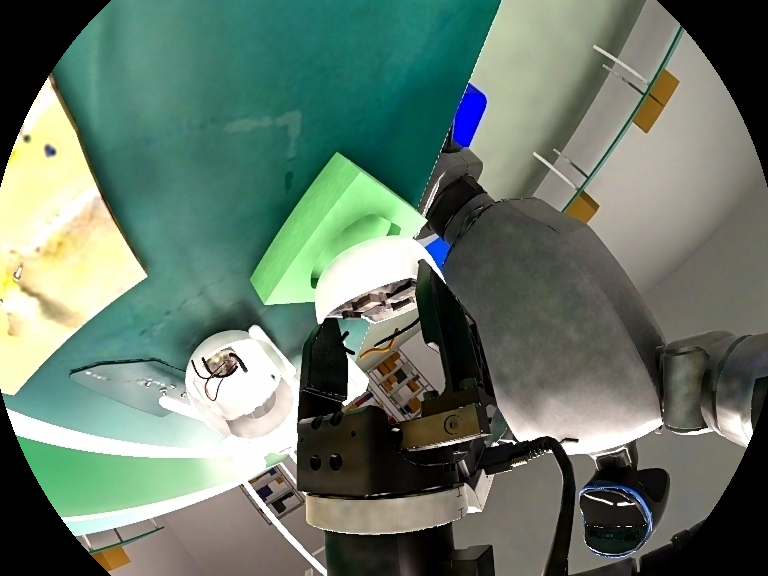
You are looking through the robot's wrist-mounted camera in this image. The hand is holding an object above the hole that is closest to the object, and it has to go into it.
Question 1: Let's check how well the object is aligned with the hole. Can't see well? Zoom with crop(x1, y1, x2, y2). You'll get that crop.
crop(170, 120, 480, 430)
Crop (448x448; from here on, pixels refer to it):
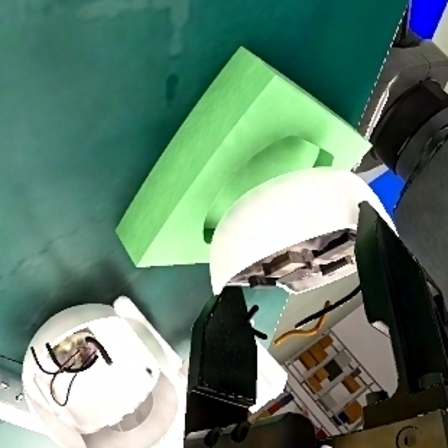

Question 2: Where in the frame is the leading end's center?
(291, 206)

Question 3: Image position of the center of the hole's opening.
(272, 196)

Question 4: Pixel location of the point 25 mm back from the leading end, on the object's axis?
(310, 259)

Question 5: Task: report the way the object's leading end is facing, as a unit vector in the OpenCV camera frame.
[-0.33, -0.90, 0.30]

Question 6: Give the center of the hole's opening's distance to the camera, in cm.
19.9 cm

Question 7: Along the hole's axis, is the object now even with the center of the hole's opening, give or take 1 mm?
no

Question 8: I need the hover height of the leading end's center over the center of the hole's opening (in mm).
21.4

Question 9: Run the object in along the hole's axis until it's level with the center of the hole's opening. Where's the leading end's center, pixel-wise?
(261, 173)

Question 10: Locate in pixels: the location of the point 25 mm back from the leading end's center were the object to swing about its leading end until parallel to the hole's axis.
(329, 248)

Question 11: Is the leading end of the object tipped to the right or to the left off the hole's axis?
right

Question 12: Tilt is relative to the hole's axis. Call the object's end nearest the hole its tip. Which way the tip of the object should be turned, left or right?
It should be turned to the left.

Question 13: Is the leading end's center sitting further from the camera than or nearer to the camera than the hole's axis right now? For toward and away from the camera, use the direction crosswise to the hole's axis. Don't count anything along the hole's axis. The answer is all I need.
nearer

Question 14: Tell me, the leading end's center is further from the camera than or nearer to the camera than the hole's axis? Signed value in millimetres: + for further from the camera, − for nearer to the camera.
-24.8

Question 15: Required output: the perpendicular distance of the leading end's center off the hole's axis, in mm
25.0
